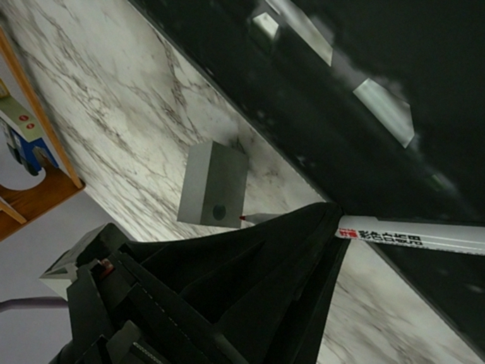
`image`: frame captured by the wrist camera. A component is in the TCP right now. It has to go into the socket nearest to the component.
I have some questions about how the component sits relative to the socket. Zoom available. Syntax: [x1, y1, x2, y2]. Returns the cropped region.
[190, 160, 290, 260]
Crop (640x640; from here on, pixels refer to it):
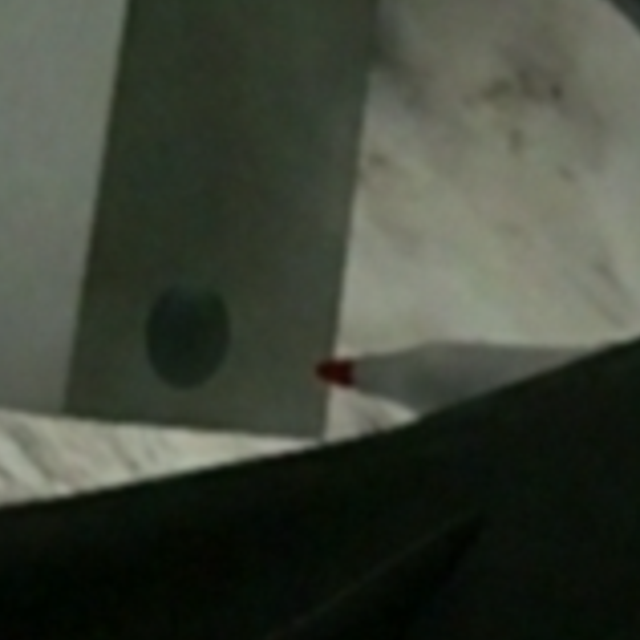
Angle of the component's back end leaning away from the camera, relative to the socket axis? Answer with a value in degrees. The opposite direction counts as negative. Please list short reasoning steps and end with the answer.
If it were straight, the component would be seen about 46° from end-on
It's seen about 46° from end-on
Its back end leans 46 - 46 = 0°
=> 0
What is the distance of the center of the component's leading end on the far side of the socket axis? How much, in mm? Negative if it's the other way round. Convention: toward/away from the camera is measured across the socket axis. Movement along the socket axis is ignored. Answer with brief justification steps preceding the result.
Leading end at [317, 370], socket at [188, 334]
Gap along the axis ≈ 15.0 mm
Pushed straight in, it lands at [225, 360]
Its miss has a component of 39.8 px away from the camera
Scale that way ≈ 6.59 px/mm
Offset = 39.8 / 6.59 = 6.0 mm
=> 6.0
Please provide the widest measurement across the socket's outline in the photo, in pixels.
111 px
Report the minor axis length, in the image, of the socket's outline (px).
83 px
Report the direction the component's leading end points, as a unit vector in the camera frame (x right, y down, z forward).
[-0.72, 0.05, 0.69]
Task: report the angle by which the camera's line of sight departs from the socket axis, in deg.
40 degrees
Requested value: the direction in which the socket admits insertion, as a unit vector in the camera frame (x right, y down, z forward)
[-0.72, 0.03, 0.69]
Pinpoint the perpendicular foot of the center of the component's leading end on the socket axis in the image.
[280, 343]
